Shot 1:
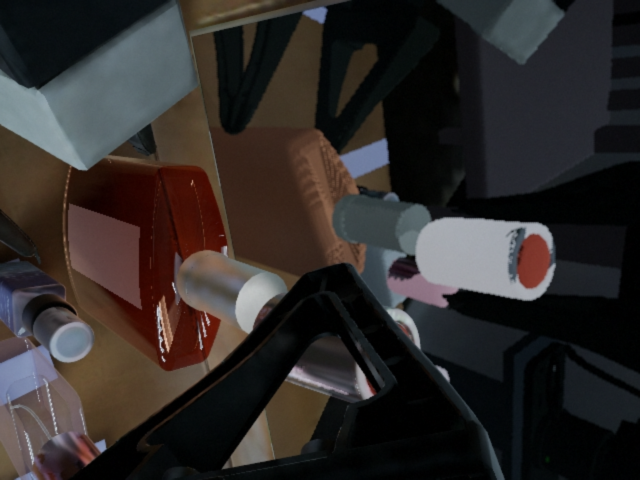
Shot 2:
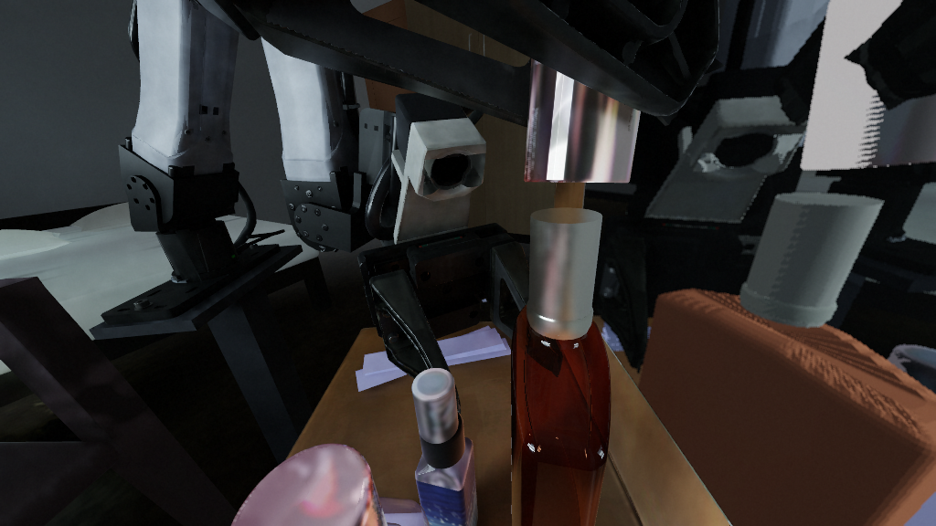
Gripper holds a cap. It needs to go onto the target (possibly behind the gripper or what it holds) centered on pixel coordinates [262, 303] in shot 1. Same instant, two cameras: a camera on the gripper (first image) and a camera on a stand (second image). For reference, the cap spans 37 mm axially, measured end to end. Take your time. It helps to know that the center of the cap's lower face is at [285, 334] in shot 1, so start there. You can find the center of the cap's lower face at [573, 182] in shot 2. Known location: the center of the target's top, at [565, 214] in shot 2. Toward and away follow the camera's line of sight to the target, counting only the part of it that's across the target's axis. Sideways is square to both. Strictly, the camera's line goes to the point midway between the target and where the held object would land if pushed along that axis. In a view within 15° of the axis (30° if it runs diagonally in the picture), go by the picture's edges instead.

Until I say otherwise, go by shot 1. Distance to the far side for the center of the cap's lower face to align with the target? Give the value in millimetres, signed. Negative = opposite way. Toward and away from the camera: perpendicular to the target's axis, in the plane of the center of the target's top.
-4
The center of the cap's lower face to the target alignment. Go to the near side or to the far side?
near side
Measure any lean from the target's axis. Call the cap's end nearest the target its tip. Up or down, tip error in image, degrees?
Down 8°
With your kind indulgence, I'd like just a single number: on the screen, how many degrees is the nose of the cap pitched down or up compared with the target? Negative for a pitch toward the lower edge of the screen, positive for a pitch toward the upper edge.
-8°
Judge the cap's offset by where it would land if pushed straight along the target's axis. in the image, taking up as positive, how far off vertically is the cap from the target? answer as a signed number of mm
-5 mm
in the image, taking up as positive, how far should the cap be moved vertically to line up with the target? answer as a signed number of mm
+5 mm
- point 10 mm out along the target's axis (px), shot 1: [284, 313]
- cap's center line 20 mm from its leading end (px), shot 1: [338, 347]
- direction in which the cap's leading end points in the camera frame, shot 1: [-0.69, -0.03, 0.72]
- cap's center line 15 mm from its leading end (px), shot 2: [581, 111]
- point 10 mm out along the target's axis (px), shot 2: [567, 175]
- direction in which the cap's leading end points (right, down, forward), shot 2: [-0.01, 0.96, 0.27]
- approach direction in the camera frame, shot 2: [0.07, 0.92, 0.39]
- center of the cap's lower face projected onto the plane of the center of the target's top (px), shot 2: [570, 220]
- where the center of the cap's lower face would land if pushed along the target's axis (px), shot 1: [265, 324]
